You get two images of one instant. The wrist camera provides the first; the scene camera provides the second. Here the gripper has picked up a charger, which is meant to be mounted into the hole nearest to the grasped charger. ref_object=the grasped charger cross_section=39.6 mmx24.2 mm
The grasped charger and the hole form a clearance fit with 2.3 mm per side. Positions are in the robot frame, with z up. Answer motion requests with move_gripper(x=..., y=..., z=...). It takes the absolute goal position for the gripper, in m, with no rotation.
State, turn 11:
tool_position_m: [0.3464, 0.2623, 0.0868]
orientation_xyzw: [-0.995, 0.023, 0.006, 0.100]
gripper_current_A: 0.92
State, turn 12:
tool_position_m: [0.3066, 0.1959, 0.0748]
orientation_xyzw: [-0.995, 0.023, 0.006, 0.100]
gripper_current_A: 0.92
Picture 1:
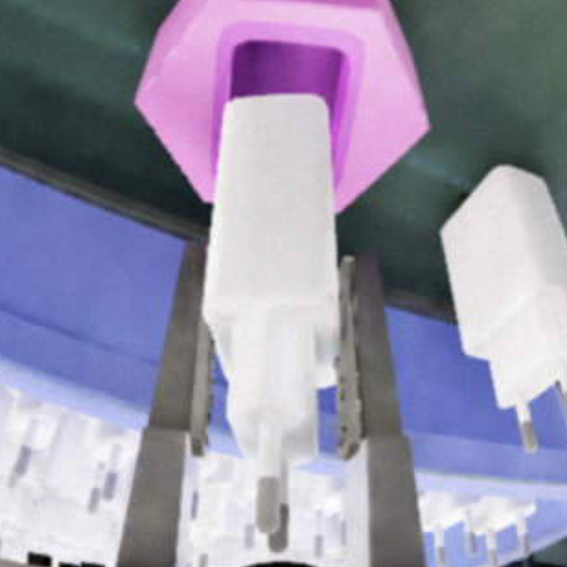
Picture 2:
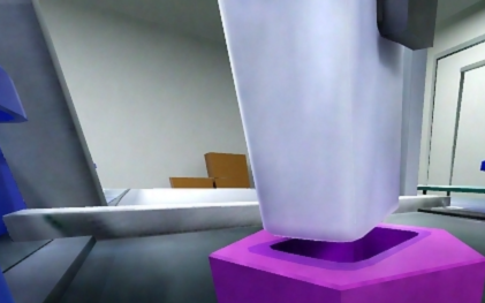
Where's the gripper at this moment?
[0.3066, 0.1959, 0.0748]
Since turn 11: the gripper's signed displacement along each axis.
[-0.0398, -0.0664, -0.0120]
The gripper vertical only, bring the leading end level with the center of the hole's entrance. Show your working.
Now at [0.3066, 0.1959, 0.0748]
Move by [0.0000, 0.0000, -0.0064]
x: 0.3066 + 0.0000 = 0.3066
y: 0.1959 + 0.0000 = 0.1959
z: 0.0748 - 0.0064 = 0.0684
Final answer: move_gripper(x=0.3066, y=0.1959, z=0.0684)
